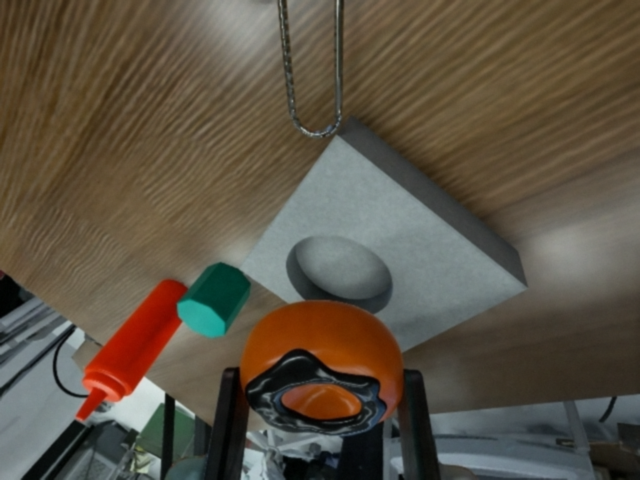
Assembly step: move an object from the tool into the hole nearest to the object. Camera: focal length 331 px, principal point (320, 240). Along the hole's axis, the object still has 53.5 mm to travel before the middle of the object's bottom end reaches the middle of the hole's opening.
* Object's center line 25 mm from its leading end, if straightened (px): (303, 401)
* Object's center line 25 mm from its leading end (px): (322, 405)
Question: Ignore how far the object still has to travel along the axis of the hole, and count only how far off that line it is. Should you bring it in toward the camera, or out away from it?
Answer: Out away from it
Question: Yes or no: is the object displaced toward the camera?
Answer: Yes
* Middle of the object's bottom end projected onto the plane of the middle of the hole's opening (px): (351, 260)
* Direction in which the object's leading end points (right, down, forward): [0.03, -0.61, 0.79]
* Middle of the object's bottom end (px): (323, 342)
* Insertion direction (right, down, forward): [0.29, -0.58, 0.76]
